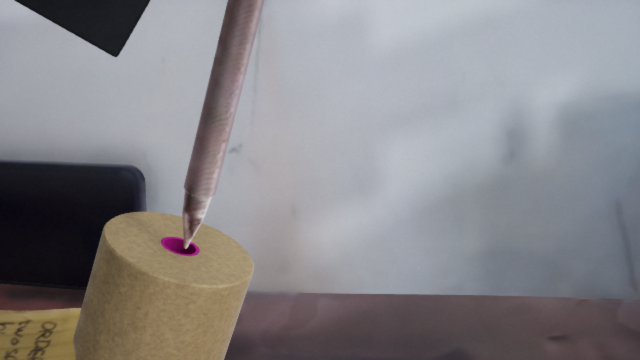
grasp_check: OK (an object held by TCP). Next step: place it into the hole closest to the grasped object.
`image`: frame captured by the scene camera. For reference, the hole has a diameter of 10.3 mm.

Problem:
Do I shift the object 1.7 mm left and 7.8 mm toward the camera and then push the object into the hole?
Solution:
No. That move goes the wrong way. Tilt the object's tail end 3° right and 6° away from the camera, pivoting on its leading end. Shift the object 1.7 mm left and 7.8 mm away from the camera. Then push it straight in.

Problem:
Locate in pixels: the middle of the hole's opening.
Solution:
[180, 246]

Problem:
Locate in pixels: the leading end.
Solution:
[185, 247]

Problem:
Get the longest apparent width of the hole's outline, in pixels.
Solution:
33 px

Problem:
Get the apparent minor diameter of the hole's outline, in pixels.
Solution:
13 px

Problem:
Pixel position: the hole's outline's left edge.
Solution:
[164, 241]

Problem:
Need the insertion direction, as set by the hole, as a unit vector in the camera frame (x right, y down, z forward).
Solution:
[-0.31, 0.90, 0.30]

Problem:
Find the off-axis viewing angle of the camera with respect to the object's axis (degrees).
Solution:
60°

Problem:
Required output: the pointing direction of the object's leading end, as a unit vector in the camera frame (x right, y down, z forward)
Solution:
[-0.27, 0.88, 0.40]

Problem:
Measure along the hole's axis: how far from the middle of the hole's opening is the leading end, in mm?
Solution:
3.4 mm

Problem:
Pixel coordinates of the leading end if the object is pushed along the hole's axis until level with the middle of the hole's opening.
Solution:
[182, 257]
